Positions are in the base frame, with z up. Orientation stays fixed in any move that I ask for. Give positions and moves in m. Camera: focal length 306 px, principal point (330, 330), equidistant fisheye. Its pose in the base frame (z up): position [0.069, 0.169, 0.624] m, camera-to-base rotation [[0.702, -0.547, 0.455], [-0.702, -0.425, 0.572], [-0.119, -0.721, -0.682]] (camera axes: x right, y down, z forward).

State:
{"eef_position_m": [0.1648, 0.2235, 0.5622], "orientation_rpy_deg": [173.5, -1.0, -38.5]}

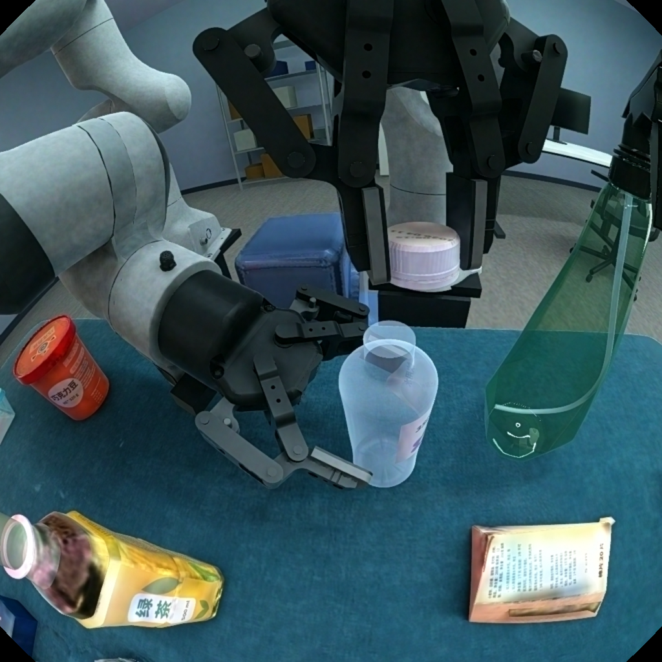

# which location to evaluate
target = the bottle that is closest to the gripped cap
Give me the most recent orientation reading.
[173.5, -1.0, -38.5]

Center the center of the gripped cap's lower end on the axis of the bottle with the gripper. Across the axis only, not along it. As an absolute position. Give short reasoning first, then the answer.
Now at [0.1648, 0.2235, 0.5622]
Move by [-0.0135, 0.0061, 0.0000]
x: 0.1648 - 0.0135 = 0.1513
y: 0.2235 + 0.0061 = 0.2296
z: 0.5622 + 0.0000 = 0.5622
=> [0.1513, 0.2296, 0.5622]
